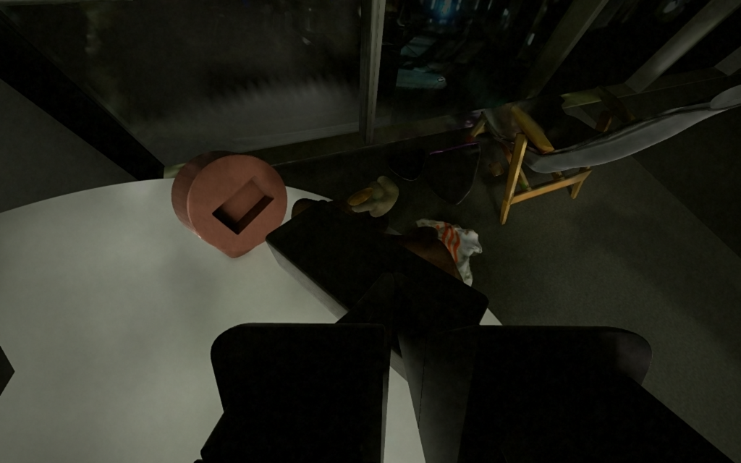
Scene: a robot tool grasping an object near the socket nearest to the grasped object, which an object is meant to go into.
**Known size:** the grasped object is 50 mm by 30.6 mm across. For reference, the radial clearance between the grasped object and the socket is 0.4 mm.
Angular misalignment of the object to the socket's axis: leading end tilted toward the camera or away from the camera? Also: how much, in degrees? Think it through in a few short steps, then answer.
If it were straight, the object would be seen about 43° from end-on
It's seen about 49° from end-on
Its tail end leans 49 - 43 = 6° away from the camera, so its leading end points toward the camera
=> Toward, 6°
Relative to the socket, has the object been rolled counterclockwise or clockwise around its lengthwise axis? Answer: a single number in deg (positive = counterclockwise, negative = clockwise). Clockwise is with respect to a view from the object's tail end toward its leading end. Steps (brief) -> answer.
Across its leading end, its midline runs from (271,250) to (324,213)
Matched to the socket, that would run from (274,254) to (322,208)
So it's rolled about 12° clockwise
=> -12
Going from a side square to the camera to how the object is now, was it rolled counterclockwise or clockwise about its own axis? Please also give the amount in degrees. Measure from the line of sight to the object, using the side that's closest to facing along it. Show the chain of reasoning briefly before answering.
Across its leading end, its midline runs from (271,250) to (324,213)
Square to the camera, that would run from (278,257) to (320,205)
So it's rolled about 23° clockwise
=> Clockwise, 23°
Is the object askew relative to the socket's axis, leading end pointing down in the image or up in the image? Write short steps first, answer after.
Leading end at (299,230)
50 mm back along its center line: (350,267)
If it were straight, that would be at (353,253)
The difference has a component of 14.1 px down in the image
At about 1.63 px/mm, that's 14.1 / 1.63 = 8.7 mm
Its tail end leans asin(8.7 / 50) = 10° that way, so its leading end points up in the image
=> Up
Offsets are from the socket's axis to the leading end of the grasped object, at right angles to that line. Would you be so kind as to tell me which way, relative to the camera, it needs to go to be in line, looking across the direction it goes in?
Away from the camera
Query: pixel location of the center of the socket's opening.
(246,205)
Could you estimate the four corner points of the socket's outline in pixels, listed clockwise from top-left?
(211,213), (255,174), (274,198), (237,235)
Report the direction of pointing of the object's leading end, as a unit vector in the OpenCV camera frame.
[-0.77, -0.47, 0.44]
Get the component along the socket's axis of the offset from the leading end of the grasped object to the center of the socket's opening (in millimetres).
83.8 mm
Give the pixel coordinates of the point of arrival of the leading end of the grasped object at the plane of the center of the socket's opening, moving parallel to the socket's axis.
(239,204)
